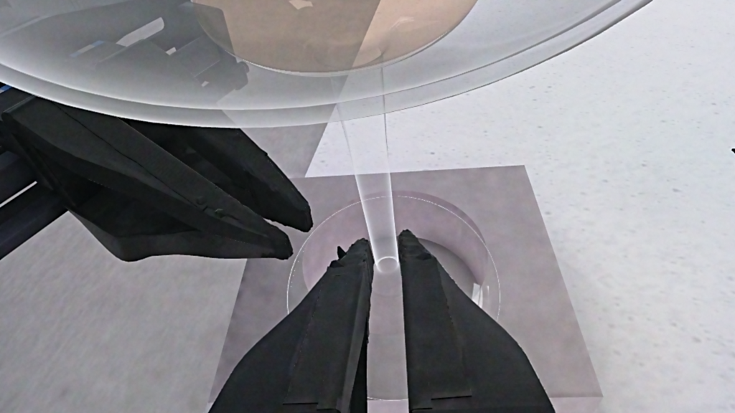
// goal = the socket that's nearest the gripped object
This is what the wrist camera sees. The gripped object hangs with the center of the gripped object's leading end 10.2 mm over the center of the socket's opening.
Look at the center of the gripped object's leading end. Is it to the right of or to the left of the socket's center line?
left
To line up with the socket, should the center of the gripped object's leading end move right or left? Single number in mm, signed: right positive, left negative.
2.2
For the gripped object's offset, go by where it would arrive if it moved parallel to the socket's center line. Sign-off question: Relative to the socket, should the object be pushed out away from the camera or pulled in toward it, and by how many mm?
Out away from the camera, 26.0 mm
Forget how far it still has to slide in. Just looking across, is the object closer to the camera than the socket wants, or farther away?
closer
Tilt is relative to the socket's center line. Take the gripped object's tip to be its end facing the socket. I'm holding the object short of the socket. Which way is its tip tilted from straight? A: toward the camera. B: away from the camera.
B
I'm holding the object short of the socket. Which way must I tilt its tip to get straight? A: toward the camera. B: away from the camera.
A
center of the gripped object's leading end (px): (391, 288)
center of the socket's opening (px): (393, 252)
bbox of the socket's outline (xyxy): [302, 190, 487, 334]
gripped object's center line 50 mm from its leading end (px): (383, 226)
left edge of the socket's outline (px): (302, 260)
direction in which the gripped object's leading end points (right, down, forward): [0.09, 0.50, 0.86]
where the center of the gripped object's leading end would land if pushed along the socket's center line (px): (393, 304)
